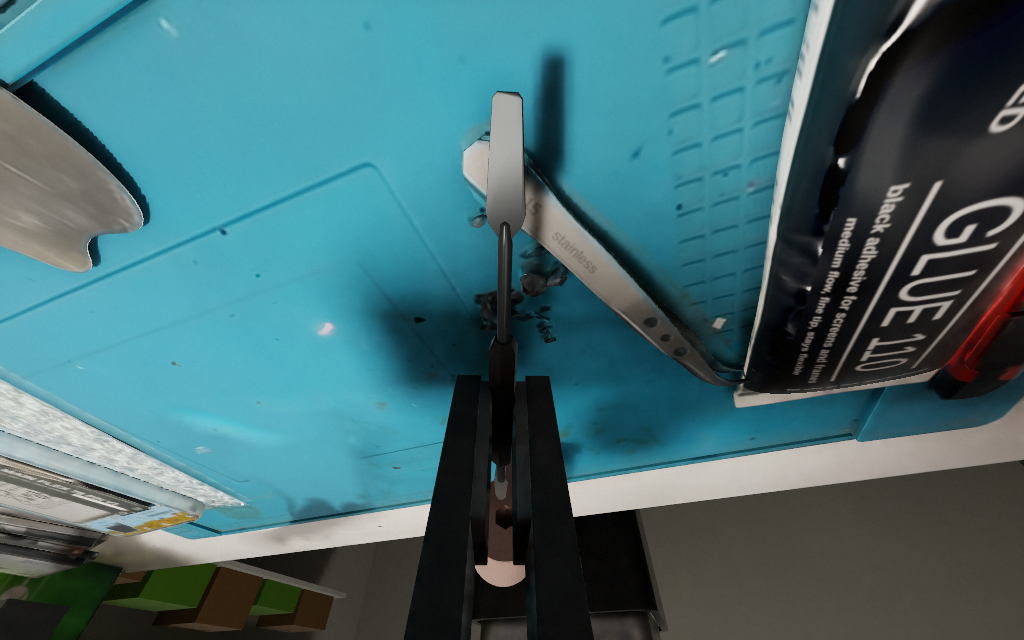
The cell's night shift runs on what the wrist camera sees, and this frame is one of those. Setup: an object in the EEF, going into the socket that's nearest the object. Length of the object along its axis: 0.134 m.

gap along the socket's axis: 3 mm
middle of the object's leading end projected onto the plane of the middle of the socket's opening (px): [500, 501]
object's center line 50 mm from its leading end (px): [502, 422]
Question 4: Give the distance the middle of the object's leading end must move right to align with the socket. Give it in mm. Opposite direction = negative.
2
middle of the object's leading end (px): [500, 498]
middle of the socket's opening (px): [505, 517]
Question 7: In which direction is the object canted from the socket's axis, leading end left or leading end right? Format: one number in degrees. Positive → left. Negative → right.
0
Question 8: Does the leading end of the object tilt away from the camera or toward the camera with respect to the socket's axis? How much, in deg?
toward, 4°
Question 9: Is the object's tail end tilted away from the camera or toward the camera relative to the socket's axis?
away
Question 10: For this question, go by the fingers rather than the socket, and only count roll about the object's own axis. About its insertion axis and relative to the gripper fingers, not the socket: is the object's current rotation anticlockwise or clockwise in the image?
clockwise
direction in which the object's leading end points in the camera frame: [-0.03, 0.77, 0.64]
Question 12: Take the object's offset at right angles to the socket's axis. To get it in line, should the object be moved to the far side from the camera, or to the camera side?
To the camera side, 5 mm.
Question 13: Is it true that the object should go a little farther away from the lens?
No
